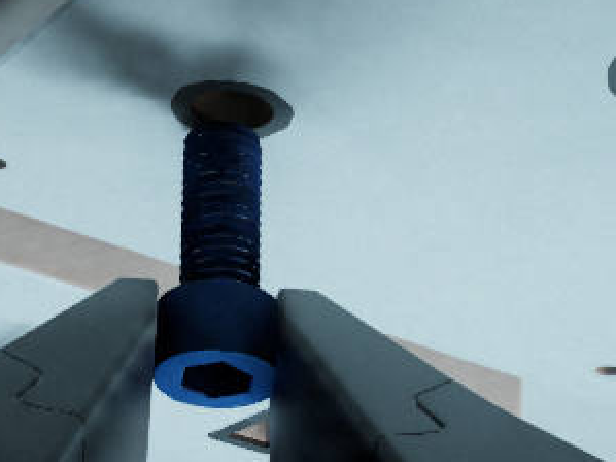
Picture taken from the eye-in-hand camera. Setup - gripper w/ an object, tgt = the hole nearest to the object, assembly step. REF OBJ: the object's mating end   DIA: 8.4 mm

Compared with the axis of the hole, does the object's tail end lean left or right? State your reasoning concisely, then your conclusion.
Leading end at [223, 142]
20 mm back along its center line: [218, 309]
If it were straight, that would be at [206, 318]
The difference has a component of 10.6 px right
At about 9.97 px/mm, that's 10.6 / 9.97 = 1.1 mm
Its tail end leans asin(1.1 / 20) = 3° that way, so its leading end points left
Final answer: right

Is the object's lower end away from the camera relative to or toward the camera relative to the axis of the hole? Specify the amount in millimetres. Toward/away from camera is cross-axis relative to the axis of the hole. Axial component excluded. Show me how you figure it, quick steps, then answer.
Leading end at [223, 142], hole at [231, 110]
Gap along the axis ≈ 1.8 mm
Pushed straight in, it lands at [224, 127]
Its miss has a component of 17.0 px away from the camera
Scale that way ≈ 4.41 px/mm
Offset = 17.0 / 4.41 = 3.9 mm
Final answer: 3.9 mm away

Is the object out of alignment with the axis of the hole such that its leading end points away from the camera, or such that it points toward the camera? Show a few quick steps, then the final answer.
If it were straight, the object would be seen about 63° from end-on
It's seen about 56° from end-on
Its tail end leans 63 - 56 = 7° toward the camera, so its leading end points away from the camera
Final answer: away

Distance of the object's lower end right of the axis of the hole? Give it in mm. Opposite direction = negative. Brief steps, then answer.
Leading end at [223, 142], hole at [231, 110]
Gap along the axis ≈ 1.8 mm
Pushed straight in, it lands at [224, 127]
Its miss has a component of 5.6 px left
Scale that way ≈ 9.57 px/mm
Offset = 5.6 / 9.57 = 0.6 mm
Final answer: -0.6

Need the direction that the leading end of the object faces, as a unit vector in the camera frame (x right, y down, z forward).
[0.06, -0.84, 0.53]

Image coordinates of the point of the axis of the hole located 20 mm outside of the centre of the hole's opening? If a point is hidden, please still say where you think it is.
[215, 287]

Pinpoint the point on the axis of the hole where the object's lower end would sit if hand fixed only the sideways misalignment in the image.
[230, 126]
